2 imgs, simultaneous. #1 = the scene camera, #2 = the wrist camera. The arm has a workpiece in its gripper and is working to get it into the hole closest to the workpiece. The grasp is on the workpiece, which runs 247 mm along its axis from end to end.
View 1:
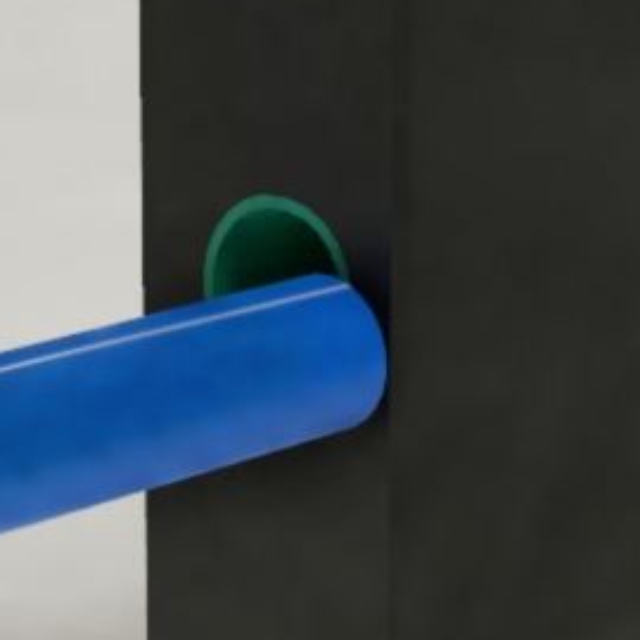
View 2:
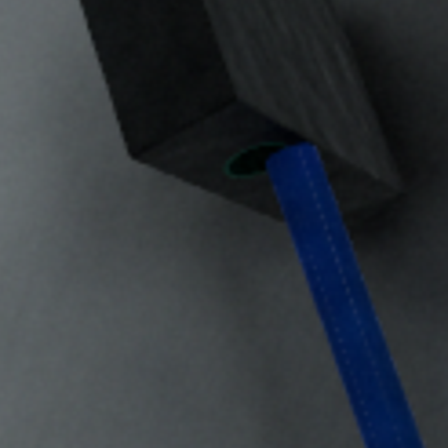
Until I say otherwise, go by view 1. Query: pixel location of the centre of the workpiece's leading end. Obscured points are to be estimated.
[327, 351]
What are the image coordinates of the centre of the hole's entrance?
[276, 293]
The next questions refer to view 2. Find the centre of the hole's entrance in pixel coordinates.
[257, 160]
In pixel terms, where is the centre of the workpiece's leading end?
[291, 156]
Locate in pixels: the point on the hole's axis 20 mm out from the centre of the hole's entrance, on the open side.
[299, 279]
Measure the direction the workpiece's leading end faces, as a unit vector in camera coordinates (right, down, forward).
[-0.35, -0.92, 0.19]
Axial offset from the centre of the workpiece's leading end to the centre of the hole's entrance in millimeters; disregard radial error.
0.8 mm
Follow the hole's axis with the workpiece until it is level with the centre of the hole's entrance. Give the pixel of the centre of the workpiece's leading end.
[289, 151]
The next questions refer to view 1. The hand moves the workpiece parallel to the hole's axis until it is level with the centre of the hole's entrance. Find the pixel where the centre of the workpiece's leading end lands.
[338, 349]
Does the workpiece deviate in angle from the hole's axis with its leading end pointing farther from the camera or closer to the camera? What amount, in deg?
closer, 2°
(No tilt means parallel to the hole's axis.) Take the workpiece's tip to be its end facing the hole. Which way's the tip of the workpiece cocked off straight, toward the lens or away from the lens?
Toward
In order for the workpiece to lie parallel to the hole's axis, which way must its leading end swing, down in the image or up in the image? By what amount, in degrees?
down, 4°
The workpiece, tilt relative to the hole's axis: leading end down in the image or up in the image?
up
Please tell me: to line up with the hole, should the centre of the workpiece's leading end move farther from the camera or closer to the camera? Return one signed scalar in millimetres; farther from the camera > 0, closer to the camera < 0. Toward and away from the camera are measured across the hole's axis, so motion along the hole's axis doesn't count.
+3.7
